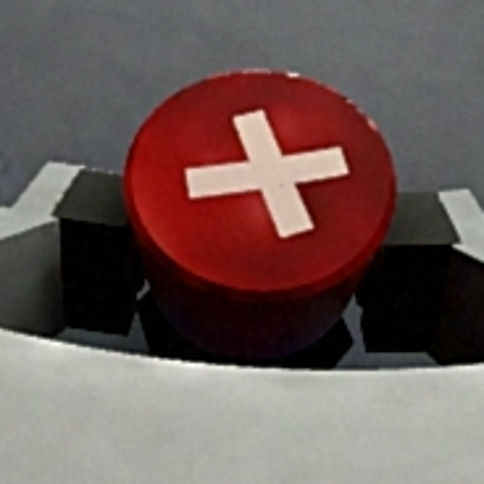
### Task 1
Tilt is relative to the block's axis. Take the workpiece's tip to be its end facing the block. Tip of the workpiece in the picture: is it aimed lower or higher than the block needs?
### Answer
lower
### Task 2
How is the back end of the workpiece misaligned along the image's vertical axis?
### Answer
Tilted up
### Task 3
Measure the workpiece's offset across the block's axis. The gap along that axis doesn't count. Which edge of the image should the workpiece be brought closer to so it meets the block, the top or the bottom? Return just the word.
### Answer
bottom
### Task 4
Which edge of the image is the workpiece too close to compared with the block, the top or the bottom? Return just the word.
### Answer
top
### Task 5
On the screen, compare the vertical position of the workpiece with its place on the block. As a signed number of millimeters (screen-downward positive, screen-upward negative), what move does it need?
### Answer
+9.1 mm
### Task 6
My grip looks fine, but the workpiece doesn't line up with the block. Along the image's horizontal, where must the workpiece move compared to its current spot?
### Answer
To the left of it.
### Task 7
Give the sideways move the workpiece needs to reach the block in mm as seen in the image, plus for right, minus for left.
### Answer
-1.1 mm
